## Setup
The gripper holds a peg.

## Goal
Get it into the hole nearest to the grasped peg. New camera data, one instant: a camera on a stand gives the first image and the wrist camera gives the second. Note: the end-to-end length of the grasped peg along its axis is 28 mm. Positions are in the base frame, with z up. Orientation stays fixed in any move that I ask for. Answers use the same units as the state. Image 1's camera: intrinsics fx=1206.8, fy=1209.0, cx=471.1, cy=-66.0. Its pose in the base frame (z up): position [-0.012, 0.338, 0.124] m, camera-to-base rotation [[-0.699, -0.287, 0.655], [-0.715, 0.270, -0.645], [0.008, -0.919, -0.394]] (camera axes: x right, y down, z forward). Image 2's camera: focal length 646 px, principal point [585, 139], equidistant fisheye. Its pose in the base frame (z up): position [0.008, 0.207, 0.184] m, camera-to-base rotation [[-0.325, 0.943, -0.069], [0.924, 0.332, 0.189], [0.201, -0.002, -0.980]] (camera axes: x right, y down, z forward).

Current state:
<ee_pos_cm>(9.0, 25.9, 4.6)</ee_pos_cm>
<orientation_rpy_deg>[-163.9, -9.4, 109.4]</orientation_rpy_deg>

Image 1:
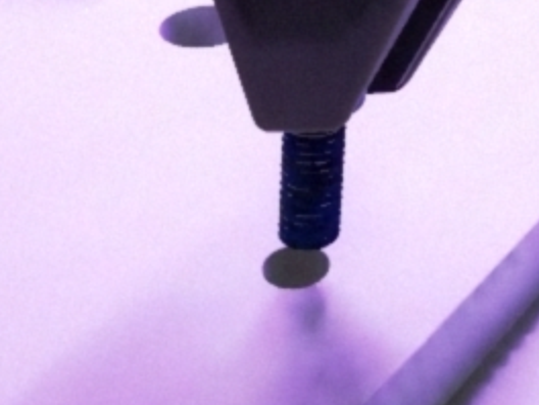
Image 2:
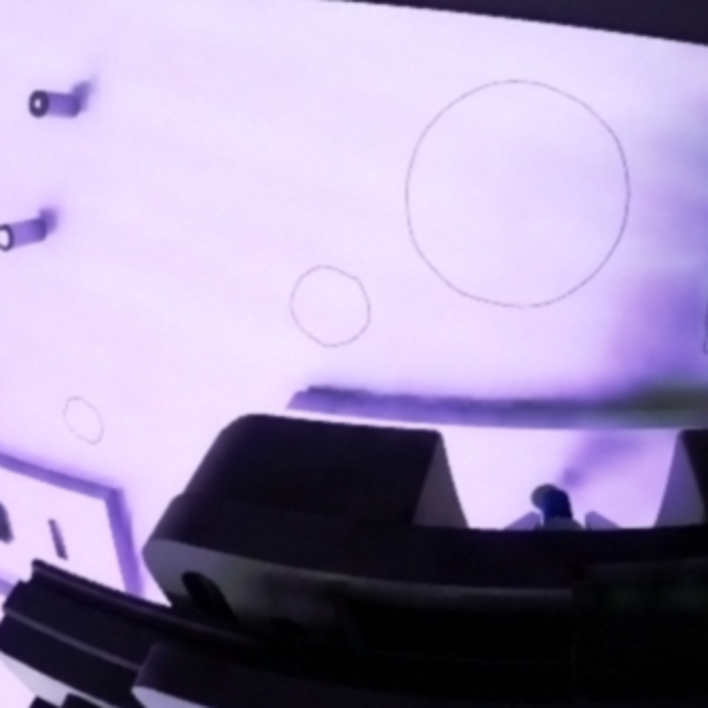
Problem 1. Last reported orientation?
[-163.9, -9.4, 109.4]

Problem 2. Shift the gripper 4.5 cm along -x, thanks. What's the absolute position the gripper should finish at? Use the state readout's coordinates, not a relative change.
(4.5, 25.9, 4.6)

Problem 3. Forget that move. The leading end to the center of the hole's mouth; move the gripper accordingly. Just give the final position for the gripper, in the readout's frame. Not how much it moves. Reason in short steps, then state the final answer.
Now at (9.0, 25.9, 4.6)
Move by (0.4, 0.0, -0.7)
x: 9.0 + 0.4 = 9.4
y: 25.9 + 0.0 = 25.9
z: 4.6 - 0.7 = 3.9
=> (9.4, 25.9, 3.9)
